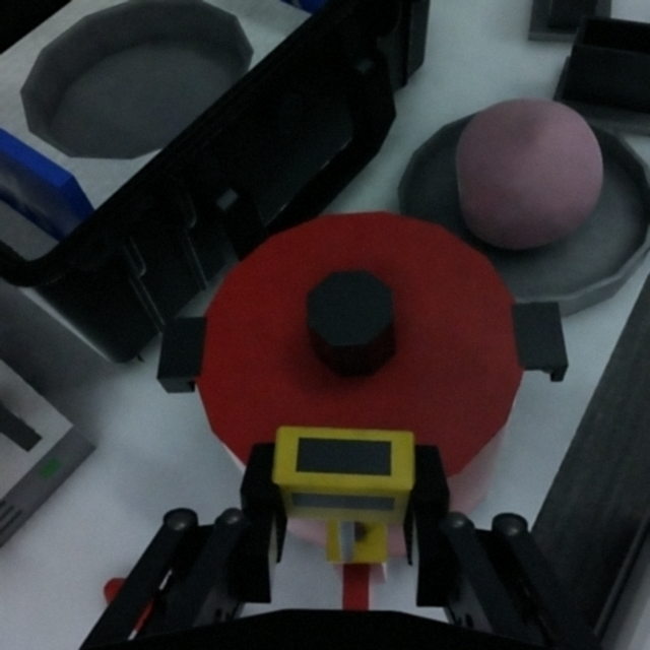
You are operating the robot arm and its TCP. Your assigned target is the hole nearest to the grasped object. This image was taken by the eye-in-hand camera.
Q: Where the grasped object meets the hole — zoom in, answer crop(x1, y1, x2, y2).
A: crop(290, 490, 420, 620)
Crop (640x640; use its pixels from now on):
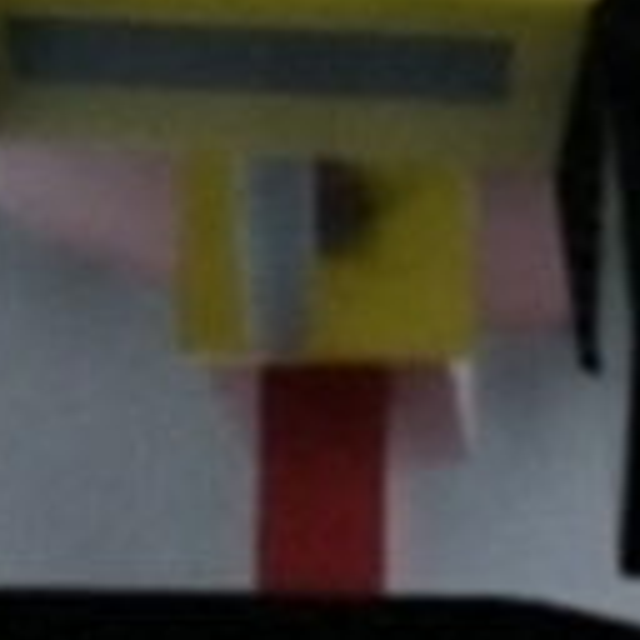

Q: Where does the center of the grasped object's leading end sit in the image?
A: (280, 348)

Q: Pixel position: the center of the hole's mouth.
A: (324, 202)

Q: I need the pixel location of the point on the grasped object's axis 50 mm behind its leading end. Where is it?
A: (270, 36)

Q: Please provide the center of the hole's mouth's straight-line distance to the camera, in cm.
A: 22.7 cm

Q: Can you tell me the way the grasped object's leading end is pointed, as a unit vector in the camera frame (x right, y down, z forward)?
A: [0.04, 0.57, 0.82]

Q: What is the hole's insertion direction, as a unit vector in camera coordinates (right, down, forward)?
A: [0.12, 0.50, 0.86]

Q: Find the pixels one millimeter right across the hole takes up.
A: 16.2

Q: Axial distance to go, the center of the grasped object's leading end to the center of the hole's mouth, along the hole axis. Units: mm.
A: Unclear from nearly end-on: about 0 to 13 mm. A side view would settle it.

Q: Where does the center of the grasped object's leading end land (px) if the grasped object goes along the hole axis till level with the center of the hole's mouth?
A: (283, 354)

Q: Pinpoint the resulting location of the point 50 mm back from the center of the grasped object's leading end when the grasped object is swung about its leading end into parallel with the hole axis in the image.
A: (182, 118)

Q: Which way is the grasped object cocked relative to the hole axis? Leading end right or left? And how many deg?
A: Left, 5°

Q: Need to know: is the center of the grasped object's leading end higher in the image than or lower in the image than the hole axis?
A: Lower

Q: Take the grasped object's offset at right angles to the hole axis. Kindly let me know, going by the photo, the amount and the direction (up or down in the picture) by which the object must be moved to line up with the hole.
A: Up, 9.0 mm

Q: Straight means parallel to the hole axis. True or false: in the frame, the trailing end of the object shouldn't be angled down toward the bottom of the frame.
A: False

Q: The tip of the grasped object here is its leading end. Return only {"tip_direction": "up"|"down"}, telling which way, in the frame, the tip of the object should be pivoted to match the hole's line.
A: {"tip_direction": "up"}
